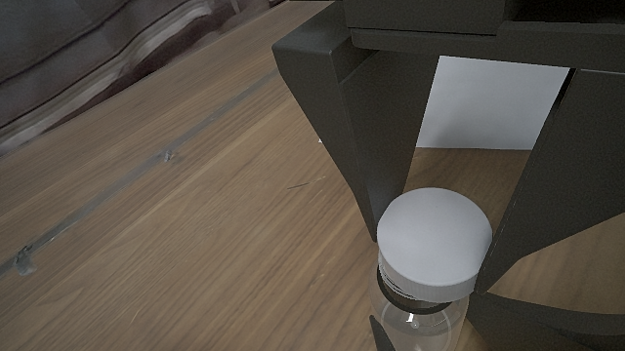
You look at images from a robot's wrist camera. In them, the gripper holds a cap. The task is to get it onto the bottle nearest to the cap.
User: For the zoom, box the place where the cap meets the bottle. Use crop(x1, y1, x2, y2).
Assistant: crop(280, 131, 500, 351)
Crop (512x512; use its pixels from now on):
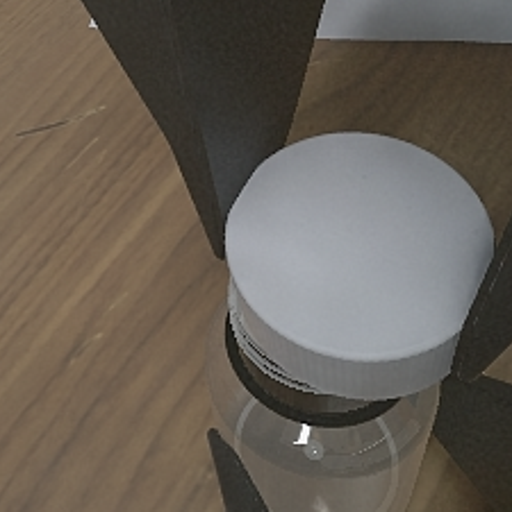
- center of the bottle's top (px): (318, 289)
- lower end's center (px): (356, 290)
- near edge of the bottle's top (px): (312, 374)
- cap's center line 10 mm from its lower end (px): (356, 263)
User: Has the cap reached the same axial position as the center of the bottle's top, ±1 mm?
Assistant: no
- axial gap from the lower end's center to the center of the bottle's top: 0.0135 m
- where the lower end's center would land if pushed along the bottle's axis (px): (353, 331)
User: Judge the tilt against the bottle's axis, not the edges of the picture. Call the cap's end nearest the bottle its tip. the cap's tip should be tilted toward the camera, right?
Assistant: yes
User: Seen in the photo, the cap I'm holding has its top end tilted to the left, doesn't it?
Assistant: Yes
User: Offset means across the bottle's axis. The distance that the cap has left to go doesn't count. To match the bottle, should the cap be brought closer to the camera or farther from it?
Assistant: Farther
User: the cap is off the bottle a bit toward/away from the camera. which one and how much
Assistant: toward, 7.3 mm
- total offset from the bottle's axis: 0.0096 m
